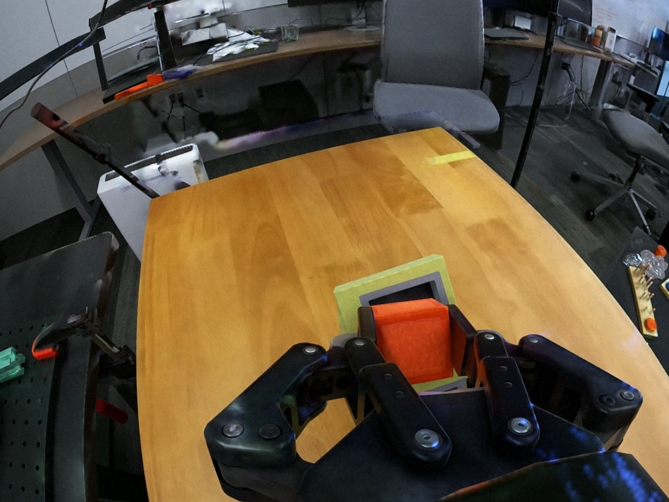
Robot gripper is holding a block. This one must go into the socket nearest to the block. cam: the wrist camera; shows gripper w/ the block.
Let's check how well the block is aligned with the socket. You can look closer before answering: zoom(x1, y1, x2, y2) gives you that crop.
zoom(320, 220, 530, 430)
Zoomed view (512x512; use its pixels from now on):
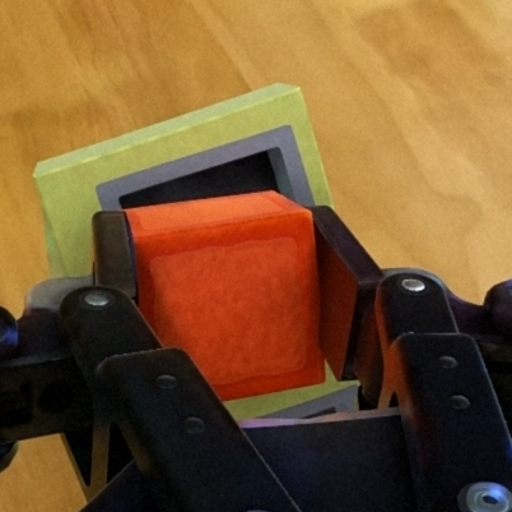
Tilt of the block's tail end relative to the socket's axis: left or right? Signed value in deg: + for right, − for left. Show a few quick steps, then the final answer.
Leading end at (204, 279)
20 mm back along its center line: (222, 302)
If it were straight, that would be at (218, 306)
The difference has a component of 3.0 px right
At about 4.79 px/mm, that's 3.0 / 4.79 = 0.6 mm
Its tail end leans asin(0.6 / 20) = 2° that way, so its leading end points left
=> +2
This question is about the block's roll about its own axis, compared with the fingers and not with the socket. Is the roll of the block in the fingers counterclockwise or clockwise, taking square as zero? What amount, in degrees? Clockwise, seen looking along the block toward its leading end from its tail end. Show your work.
Across its leading end, its midline runs from (125, 290) to (281, 266)
Square in the fingers, that would run from (124, 280) to (281, 276)
So it's rolled about 8° counterclockwise
=> 8 degrees counterclockwise
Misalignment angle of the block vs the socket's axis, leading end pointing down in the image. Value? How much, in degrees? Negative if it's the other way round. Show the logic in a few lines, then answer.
Leading end at (204, 279)
20 mm back along its center line: (222, 302)
If it were straight, that would be at (218, 306)
The difference has a component of 3.7 px up in the image
At about 4.61 px/mm, that's 3.7 / 4.61 = 0.8 mm
Its tail end leans asin(0.8 / 20) = 2° that way, so its leading end points down in the image
=> +2
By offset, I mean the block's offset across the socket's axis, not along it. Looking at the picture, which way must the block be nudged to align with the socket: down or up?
Up
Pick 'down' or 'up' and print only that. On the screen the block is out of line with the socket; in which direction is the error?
down
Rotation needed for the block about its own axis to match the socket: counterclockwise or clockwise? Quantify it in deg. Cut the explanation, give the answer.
11 degrees counterclockwise
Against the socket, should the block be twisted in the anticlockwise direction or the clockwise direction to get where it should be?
anticlockwise
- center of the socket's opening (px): (223, 250)
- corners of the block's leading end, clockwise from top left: (115, 210), (274, 186), (286, 342), (133, 367)
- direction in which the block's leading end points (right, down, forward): [0.03, 0.00, 1.00]
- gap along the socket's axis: 11.1 mm
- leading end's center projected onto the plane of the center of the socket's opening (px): (197, 266)
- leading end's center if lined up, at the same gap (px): (231, 262)
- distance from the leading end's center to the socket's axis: 7.2 mm
